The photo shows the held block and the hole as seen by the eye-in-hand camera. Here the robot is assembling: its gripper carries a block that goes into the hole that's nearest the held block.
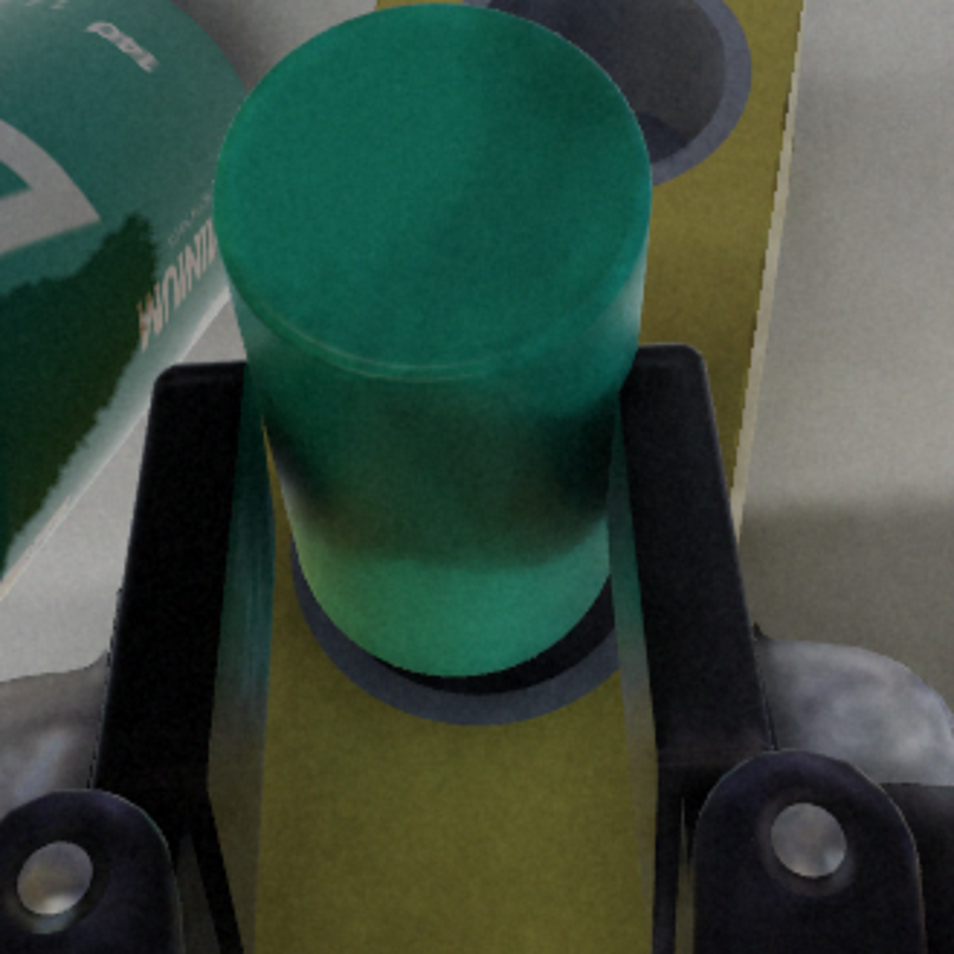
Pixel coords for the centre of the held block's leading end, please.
(457, 514)
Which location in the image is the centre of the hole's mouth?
(481, 533)
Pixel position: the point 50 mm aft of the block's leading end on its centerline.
(433, 245)
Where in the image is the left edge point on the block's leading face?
(295, 537)
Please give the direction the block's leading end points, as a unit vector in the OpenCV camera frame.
[0.03, 0.61, 0.79]
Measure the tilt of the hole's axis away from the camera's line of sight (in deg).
26 degrees
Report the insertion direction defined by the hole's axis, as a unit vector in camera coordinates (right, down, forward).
[0.06, 0.67, 0.74]
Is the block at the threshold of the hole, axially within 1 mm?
no
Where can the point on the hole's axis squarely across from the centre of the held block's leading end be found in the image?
(478, 508)
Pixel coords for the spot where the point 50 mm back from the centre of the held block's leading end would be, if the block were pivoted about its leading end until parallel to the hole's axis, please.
(410, 193)
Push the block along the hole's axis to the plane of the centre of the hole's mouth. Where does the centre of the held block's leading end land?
(461, 539)
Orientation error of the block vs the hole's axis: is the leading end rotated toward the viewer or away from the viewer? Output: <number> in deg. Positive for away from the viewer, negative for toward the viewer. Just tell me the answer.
+5
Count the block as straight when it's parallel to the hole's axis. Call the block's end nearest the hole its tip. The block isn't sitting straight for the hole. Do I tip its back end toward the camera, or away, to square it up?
Away
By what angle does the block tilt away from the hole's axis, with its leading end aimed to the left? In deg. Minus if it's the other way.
+1
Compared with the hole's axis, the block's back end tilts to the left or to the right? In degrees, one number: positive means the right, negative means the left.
+1
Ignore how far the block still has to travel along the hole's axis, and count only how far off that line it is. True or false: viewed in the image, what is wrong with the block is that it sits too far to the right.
False
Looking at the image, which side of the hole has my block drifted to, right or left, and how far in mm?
Left, 2 mm
